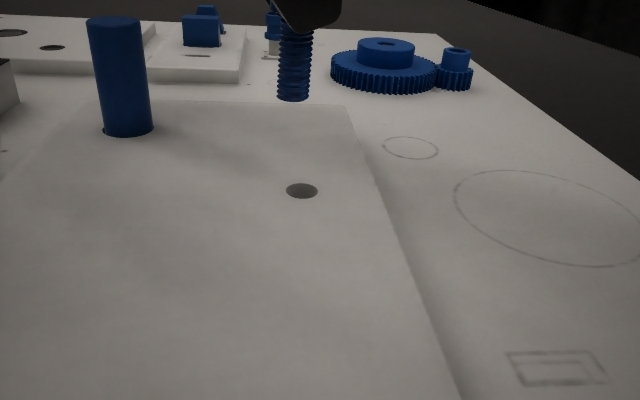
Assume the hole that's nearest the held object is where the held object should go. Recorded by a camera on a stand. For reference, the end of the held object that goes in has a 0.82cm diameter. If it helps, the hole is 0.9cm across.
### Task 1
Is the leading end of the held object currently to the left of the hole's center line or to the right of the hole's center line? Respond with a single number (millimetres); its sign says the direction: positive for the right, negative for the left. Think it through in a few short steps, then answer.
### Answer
Leading end at (292,97), hole at (301,190)
Gap along the axis ≈ 28.2 mm
Pushed straight in, it lands at (289,194)
Its miss has a component of 12.4 px to the left
Scale that way ≈ 3.53 px/mm
Offset = 12.4 / 3.53 = 3.5 mm
Answer: -3.5
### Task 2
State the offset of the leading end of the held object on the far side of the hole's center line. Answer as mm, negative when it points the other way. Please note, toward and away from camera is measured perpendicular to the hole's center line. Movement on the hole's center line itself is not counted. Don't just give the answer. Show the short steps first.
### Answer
Leading end at (292,97), hole at (301,190)
Gap along the axis ≈ 28.2 mm
Pushed straight in, it lands at (289,194)
Its miss has a component of 4.6 px nearer to the camera
Scale that way ≈ 1.72 px/mm
Offset = 4.6 / 1.72 = 2.7 mm
Answer: -2.7
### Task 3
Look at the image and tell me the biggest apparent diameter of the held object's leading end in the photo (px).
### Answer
33 px
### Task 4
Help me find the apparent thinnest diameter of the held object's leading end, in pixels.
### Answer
11 px
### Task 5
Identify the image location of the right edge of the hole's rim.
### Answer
(317,191)
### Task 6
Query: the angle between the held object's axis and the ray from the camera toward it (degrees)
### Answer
71°
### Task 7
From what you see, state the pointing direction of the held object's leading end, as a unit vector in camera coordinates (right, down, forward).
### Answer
[-0.09, 0.86, 0.50]
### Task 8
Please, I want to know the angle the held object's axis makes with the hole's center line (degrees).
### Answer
2°
